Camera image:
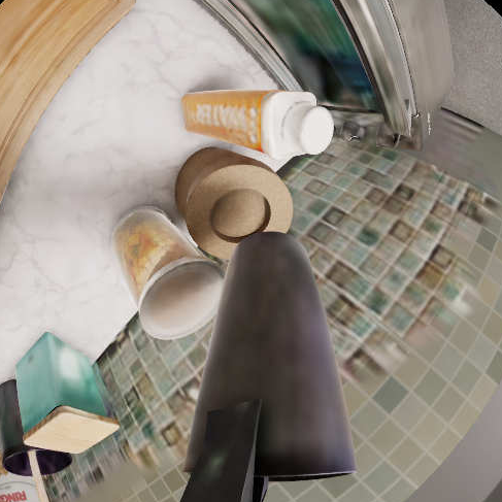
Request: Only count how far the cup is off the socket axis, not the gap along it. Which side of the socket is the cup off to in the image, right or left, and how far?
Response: Right, 13.2 mm
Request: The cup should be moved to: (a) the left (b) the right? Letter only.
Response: a
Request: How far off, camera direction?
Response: 3.6 mm too close to the camera.
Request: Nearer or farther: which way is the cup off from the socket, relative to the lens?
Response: Nearer
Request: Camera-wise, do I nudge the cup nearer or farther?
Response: farther
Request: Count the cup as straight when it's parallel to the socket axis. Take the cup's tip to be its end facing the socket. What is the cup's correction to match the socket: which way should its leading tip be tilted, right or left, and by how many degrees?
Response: Left, 11 degrees
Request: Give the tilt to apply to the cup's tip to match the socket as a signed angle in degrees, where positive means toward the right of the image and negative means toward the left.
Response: -11°
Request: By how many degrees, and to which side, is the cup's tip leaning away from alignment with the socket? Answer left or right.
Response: 11 degrees, right
